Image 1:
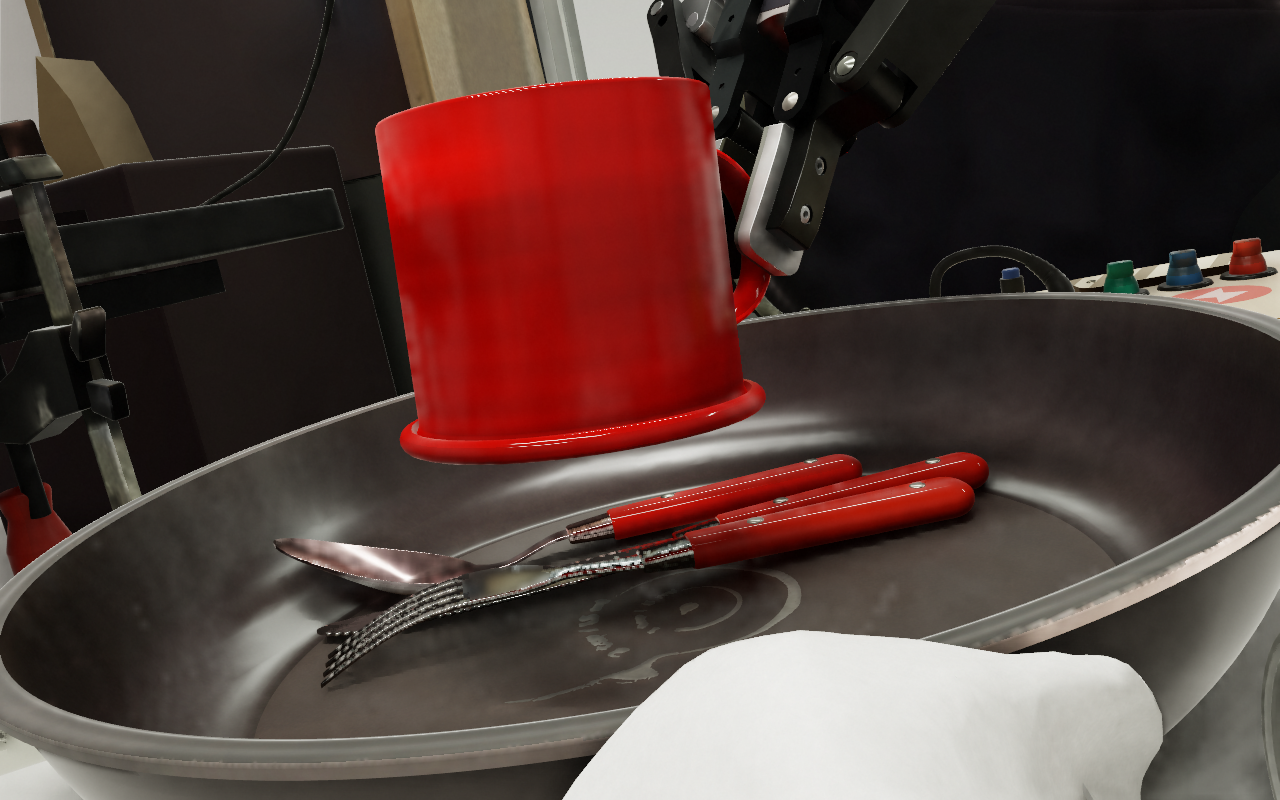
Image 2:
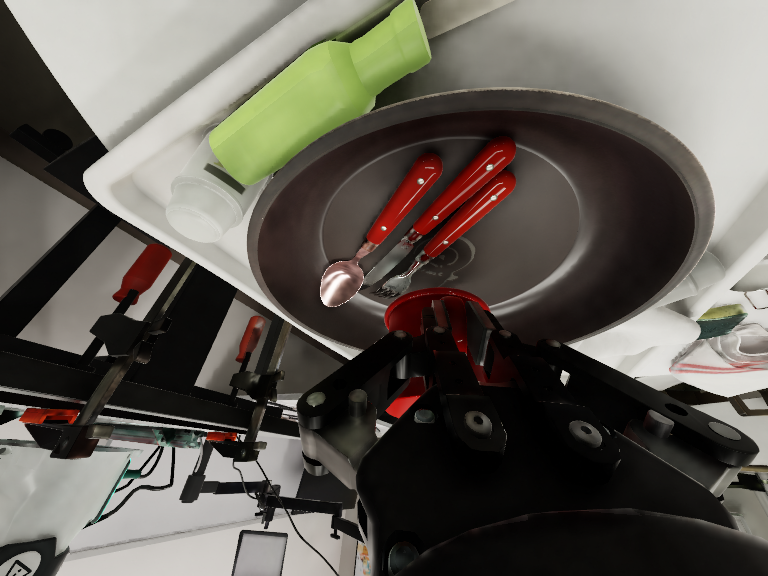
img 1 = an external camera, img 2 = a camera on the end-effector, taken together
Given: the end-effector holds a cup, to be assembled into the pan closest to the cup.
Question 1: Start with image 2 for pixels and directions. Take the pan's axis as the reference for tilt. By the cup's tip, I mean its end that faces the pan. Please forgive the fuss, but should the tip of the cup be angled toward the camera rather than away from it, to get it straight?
Yes

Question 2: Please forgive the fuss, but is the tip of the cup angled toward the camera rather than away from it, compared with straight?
No

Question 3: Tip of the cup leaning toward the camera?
No

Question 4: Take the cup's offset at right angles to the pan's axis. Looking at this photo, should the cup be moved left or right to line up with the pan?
It should be moved right.

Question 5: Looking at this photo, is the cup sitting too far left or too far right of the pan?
It's sitting too far left.

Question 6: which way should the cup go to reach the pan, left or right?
right

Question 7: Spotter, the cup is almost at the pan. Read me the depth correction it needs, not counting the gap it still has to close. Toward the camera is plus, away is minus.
+13.3 mm
